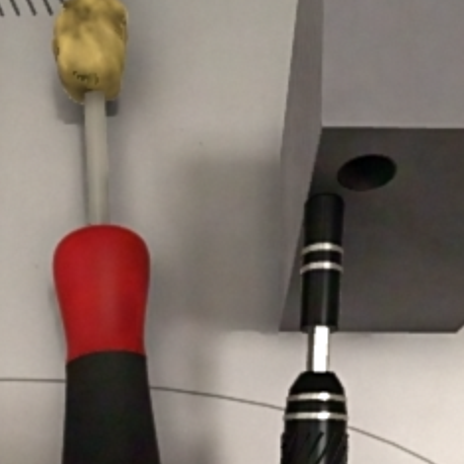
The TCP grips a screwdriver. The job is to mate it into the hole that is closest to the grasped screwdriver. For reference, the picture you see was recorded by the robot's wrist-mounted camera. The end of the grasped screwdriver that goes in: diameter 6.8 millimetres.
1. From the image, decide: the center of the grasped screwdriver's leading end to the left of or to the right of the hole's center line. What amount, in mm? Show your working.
Leading end at (324, 201), hole at (366, 173)
Gap along the axis ≈ 1.6 mm
Pushed straight in, it lands at (324, 191)
Its miss has a component of 41.9 px left
Scale that way ≈ 6.51 px/mm
Offset = 41.9 / 6.51 = 6.4 mm
=> left, 6.4 mm

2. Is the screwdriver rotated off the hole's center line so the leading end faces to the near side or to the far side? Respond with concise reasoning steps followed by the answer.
Leading end at (324, 201)
30 mm back along its center line: (316, 395)
If it were straight, that would be at (321, 392)
The difference has a component of 3.1 px to the far side
At about 1.36 px/mm, that's 3.1 / 1.36 = 2.3 mm
Its rear end leans asin(2.3 / 30) = 4° that way, so its leading end points to the near side
=> near side

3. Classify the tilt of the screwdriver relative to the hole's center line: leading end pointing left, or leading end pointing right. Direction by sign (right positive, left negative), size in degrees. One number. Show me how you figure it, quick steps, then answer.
Leading end at (324, 201)
30 mm back along its center line: (316, 395)
If it were straight, that would be at (321, 392)
The difference has a component of 5.2 px left
At about 5.99 px/mm, that's 5.2 / 5.99 = 0.9 mm
Its rear end leans asin(0.9 / 30) = 2° that way, so its leading end points right
=> +2

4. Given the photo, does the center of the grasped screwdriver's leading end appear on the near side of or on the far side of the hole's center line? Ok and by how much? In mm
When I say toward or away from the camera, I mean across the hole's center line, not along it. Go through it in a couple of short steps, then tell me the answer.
Leading end at (324, 201), hole at (366, 173)
Gap along the axis ≈ 1.6 mm
Pushed straight in, it lands at (324, 191)
Its miss has a component of 13.9 px to the far side
Scale that way ≈ 3.81 px/mm
Offset = 13.9 / 3.81 = 3.6 mm
=> far side, 3.6 mm
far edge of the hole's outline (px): (365, 189)
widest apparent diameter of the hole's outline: 57 px
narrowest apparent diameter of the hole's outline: 33 px
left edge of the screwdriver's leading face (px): (303, 202)
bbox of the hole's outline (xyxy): [338, 155, 394, 189]
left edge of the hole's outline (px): (338, 176)
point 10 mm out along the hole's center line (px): (365, 242)
